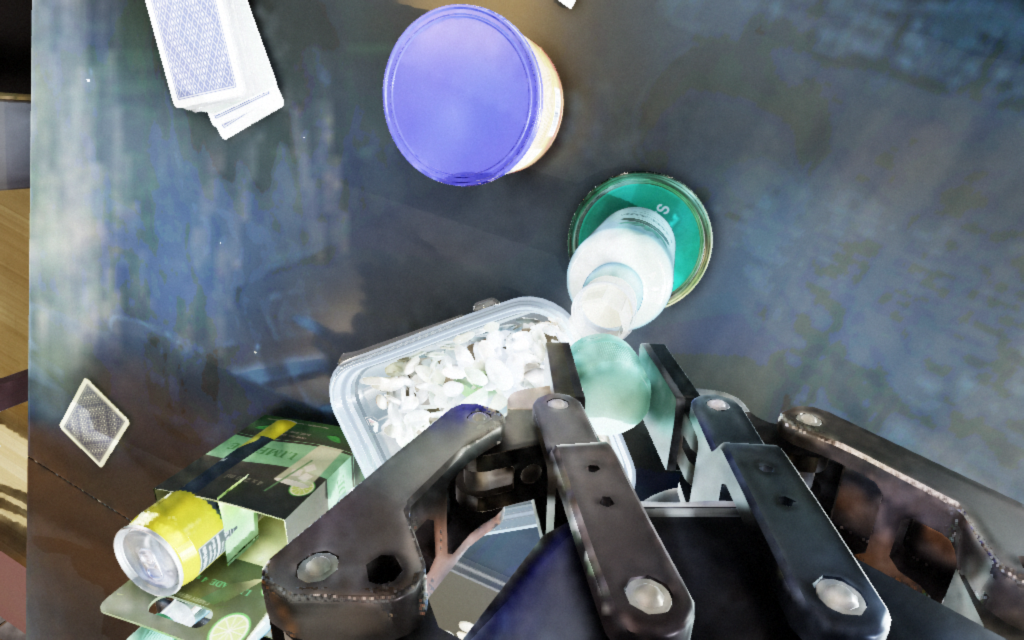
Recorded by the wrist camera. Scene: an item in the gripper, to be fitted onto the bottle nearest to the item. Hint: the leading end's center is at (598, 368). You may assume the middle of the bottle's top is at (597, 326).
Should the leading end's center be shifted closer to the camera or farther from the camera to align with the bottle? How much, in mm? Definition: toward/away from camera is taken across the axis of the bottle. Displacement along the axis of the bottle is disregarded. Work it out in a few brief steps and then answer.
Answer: Leading end at (598, 368), bottle at (597, 326)
Gap along the axis ≈ 14.8 mm
Pushed straight on, it lands at (604, 352)
Its miss has a component of 21.3 px farther from the camera
Scale that way ≈ 2.66 px/mm
Offset = 21.3 / 2.66 = 8.0 mm
Final answer: closer, 8.0 mm
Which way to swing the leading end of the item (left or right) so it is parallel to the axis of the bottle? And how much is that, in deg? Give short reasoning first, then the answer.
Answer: Leading end at (598, 368)
20 mm back along its center line: (609, 398)
If it were straight, that would be at (588, 394)
The difference has a component of 21.2 px right
At about 3.48 px/mm, that's 21.2 / 3.48 = 6.1 mm
Its rear end leans asin(6.1 / 20) = 18° that way, so its leading end points left
Final answer: right, 18°
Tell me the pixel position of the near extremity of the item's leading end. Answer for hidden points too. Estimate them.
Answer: (612, 334)
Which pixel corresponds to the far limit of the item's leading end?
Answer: (585, 400)
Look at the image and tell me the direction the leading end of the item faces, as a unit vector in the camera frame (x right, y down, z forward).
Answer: [-0.01, -0.37, 0.93]
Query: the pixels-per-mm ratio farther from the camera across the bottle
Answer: 2.7
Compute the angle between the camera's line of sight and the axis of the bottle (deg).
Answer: 20°
